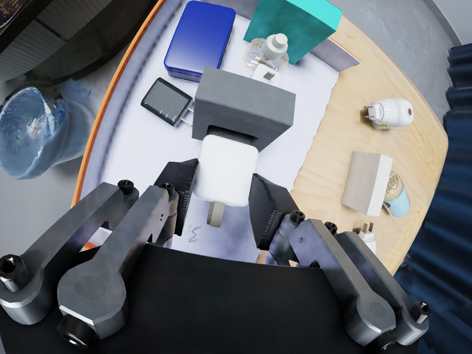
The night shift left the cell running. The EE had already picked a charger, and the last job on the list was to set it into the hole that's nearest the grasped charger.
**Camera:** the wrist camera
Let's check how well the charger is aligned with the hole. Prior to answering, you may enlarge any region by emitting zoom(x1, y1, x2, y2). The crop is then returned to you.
zoom(100, 80, 330, 310)
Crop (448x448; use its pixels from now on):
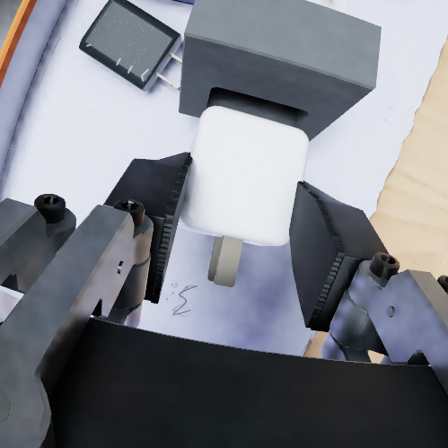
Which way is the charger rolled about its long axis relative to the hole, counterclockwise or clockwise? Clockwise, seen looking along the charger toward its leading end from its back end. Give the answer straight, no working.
Clockwise
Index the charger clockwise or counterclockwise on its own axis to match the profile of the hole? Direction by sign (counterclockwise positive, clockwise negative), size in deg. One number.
5
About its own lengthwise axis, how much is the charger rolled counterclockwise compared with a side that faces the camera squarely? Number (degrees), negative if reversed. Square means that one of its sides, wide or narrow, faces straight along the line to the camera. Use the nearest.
-12
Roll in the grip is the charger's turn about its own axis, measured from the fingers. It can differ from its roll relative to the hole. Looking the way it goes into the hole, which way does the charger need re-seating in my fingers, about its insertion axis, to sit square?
Counterclockwise
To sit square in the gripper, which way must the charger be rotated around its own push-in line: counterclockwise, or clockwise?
It must be rotated counterclockwise, by 6 degrees.
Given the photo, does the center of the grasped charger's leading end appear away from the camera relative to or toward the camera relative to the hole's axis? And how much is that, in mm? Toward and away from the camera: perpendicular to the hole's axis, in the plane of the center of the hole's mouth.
Toward, 19 mm
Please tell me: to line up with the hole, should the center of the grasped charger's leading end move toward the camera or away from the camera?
Away
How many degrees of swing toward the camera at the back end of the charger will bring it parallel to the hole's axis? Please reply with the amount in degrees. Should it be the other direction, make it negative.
1
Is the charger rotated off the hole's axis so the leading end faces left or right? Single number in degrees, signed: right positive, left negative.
-1
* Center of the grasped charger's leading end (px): (252, 124)
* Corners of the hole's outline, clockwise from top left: (211, 85), (311, 112), (292, 131), (205, 109)
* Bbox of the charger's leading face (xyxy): [200, 100, 308, 143]
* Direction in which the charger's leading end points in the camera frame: [0.19, -0.97, 0.18]
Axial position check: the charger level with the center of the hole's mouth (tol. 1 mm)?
No
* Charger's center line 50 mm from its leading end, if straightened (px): (219, 275)
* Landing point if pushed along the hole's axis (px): (259, 90)
